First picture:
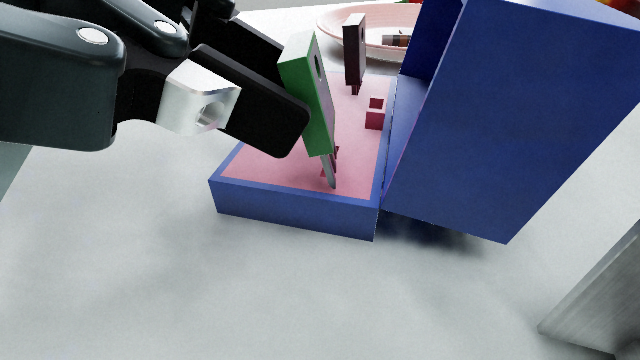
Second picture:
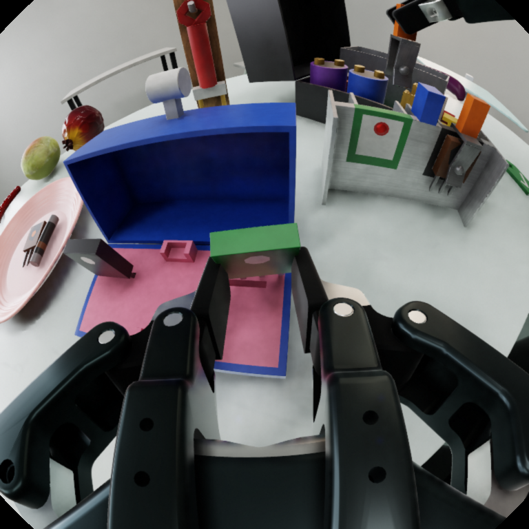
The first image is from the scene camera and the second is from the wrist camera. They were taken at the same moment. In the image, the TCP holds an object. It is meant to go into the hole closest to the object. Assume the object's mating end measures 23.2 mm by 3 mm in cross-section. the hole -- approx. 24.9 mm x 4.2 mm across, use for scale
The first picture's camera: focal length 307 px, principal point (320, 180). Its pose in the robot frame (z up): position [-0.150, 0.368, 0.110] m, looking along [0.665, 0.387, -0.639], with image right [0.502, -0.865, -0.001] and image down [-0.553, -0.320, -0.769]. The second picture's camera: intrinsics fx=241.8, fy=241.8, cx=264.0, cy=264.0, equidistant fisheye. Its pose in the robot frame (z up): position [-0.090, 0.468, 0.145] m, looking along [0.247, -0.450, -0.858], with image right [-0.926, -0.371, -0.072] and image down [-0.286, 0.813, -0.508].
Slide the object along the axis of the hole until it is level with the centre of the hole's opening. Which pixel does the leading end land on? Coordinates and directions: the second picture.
(262, 277)
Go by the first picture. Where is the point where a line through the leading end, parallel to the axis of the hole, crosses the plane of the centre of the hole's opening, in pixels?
(334, 175)
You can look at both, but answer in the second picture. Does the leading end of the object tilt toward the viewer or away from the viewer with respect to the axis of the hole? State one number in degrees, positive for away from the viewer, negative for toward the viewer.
14.5
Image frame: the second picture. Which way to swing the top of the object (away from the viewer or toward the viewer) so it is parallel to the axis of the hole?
Away
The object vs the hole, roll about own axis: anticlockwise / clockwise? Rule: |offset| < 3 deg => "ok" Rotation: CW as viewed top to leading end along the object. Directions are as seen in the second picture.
Anticlockwise
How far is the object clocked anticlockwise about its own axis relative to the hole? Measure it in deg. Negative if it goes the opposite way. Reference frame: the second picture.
10.3
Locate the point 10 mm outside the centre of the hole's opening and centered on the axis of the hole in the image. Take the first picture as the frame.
(330, 141)
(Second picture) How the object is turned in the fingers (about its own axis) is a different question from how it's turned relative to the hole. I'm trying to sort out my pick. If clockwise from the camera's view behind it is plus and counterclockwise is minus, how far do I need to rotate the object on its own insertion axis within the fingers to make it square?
2.2°
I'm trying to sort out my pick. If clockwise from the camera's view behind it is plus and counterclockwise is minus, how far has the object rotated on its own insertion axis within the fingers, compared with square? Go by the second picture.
-2.2°
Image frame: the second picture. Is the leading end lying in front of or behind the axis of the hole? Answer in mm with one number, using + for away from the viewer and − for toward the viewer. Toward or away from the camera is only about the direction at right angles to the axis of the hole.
1
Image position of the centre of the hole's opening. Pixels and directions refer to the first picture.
(330, 160)
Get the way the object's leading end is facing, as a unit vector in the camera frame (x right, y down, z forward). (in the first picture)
[0.25, 0.75, 0.61]
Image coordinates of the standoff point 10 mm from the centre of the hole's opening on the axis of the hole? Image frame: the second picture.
(241, 274)
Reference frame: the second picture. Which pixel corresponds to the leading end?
(262, 276)
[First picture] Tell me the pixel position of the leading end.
(334, 172)
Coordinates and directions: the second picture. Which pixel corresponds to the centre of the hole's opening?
(243, 283)
